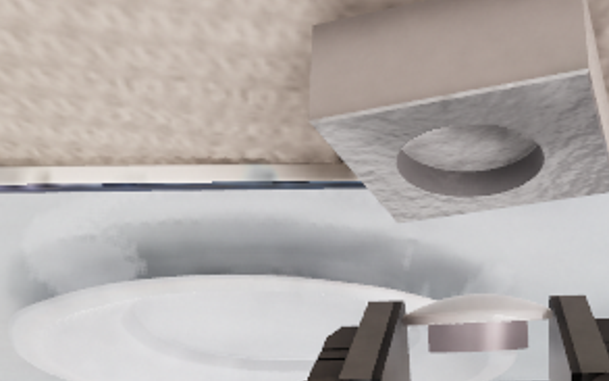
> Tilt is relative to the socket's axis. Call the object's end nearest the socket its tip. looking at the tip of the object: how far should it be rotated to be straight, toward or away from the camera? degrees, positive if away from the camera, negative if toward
+17°

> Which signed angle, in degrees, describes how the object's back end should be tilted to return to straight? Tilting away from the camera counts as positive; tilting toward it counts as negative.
-17°

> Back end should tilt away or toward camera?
toward
